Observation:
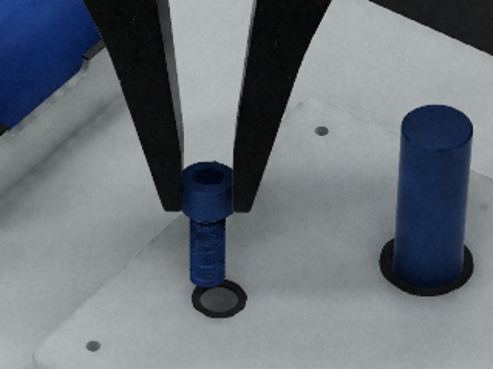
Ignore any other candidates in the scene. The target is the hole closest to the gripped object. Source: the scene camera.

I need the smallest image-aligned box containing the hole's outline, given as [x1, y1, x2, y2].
[200, 284, 238, 311]
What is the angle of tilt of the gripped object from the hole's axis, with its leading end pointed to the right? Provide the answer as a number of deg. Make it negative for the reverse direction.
-1
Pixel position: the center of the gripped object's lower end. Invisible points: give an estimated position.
(207, 278)
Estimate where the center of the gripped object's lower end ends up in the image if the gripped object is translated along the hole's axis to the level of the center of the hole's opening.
(207, 282)
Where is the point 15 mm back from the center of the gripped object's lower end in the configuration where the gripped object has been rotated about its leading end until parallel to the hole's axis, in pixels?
(207, 231)
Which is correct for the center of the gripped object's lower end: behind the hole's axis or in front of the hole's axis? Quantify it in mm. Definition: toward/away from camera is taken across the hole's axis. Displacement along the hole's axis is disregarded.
5 mm behind
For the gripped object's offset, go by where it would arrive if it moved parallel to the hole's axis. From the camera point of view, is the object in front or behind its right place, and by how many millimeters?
Behind, 5 mm
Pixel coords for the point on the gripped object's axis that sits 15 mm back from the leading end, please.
(208, 225)
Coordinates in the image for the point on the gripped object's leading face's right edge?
(225, 279)
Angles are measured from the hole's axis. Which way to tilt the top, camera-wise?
Toward the camera.
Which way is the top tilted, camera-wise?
Away from the camera.
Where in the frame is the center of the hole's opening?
(219, 298)
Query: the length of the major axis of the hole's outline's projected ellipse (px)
38
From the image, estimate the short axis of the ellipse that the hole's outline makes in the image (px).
27
